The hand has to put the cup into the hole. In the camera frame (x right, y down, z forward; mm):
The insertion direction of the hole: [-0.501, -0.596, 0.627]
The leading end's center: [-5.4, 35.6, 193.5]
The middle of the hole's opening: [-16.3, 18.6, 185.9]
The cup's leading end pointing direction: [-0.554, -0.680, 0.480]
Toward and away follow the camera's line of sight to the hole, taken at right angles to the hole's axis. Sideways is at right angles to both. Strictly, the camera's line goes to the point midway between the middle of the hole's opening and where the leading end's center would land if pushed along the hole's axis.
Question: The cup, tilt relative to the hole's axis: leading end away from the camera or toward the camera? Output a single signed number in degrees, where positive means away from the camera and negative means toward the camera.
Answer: -10
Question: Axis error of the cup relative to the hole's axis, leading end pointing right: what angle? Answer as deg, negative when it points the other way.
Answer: -1
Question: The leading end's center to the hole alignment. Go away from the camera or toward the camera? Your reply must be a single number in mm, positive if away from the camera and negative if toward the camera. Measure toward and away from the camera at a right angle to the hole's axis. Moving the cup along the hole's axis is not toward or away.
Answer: -18.7
